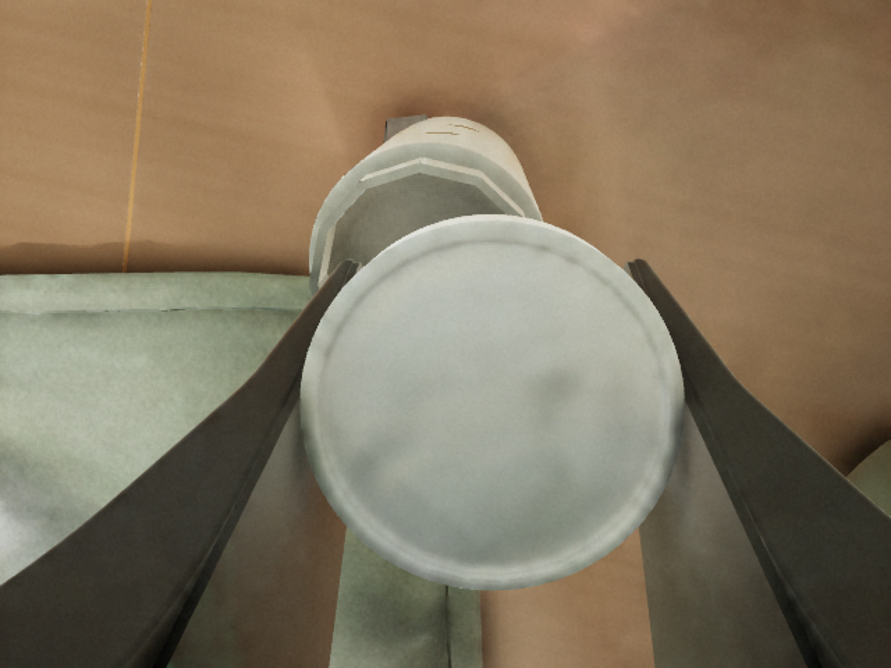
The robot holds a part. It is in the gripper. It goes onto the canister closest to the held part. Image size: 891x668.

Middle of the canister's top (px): (424, 281)
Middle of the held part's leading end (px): (489, 386)
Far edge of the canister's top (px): (413, 388)
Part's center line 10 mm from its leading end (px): (489, 409)
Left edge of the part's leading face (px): (319, 365)
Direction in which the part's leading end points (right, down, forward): [0.05, -0.19, 0.98]
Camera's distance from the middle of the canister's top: 13.2 cm
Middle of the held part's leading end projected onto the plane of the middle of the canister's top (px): (488, 316)
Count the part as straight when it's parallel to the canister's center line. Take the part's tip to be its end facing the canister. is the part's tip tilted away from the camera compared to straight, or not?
yes
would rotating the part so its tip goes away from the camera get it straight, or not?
no
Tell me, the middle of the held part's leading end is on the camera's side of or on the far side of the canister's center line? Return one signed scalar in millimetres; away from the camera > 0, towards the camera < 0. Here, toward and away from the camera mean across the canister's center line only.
4.4
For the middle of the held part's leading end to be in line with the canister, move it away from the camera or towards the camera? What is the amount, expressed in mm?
Towards, 4.4 mm
